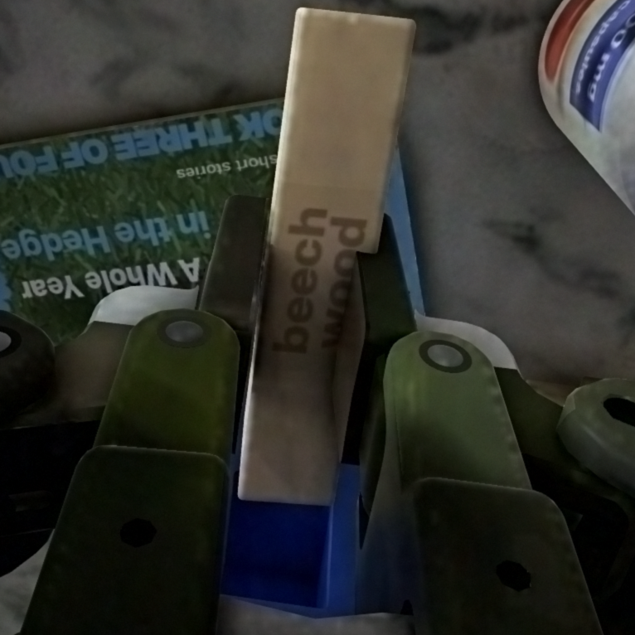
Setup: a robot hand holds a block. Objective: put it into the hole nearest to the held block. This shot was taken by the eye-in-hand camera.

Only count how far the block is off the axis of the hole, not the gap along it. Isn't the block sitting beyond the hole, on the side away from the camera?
Yes

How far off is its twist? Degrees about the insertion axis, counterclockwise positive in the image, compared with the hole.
+5

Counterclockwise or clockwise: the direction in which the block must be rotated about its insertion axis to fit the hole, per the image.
clockwise

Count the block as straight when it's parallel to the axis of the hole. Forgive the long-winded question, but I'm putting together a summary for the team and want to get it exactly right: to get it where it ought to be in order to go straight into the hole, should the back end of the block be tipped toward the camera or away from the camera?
Toward

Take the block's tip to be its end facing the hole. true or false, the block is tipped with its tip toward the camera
true

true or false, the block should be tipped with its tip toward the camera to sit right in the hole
false
